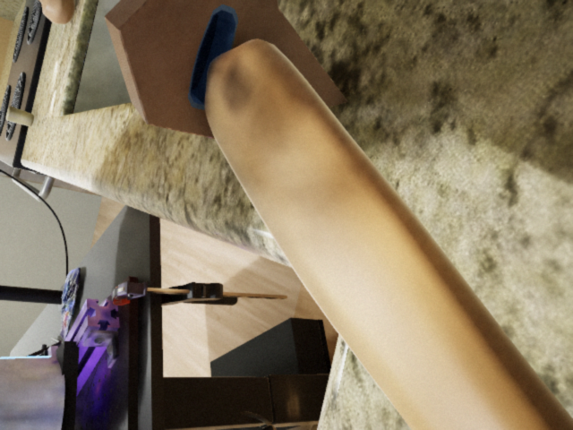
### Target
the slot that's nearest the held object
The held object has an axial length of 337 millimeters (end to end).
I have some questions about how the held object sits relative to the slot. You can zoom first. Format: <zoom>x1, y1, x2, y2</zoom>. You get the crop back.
<zoom>110, 0, 430, 320</zoom>
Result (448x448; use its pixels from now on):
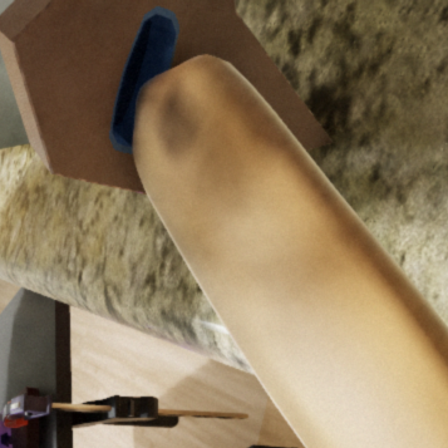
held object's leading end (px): (154, 101)
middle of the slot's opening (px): (143, 82)
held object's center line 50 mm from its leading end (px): (213, 186)
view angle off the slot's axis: 22°
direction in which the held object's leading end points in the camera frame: [-0.33, -0.55, 0.77]
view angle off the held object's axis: 22°
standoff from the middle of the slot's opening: 0.0013 m
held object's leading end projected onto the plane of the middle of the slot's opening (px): (152, 100)
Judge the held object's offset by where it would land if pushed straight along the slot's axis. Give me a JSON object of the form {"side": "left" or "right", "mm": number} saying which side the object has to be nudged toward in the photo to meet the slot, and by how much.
{"side": "left", "mm": 2.0}
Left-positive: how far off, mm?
-2.0 mm
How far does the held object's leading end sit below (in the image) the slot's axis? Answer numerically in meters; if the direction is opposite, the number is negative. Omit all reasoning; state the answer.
0.0044
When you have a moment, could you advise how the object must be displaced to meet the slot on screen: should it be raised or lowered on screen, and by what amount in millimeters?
Raised, 4.4 mm
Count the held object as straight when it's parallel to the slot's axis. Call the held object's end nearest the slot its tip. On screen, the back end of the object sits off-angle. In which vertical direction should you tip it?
Up
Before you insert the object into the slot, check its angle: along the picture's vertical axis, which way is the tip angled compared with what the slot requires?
Up
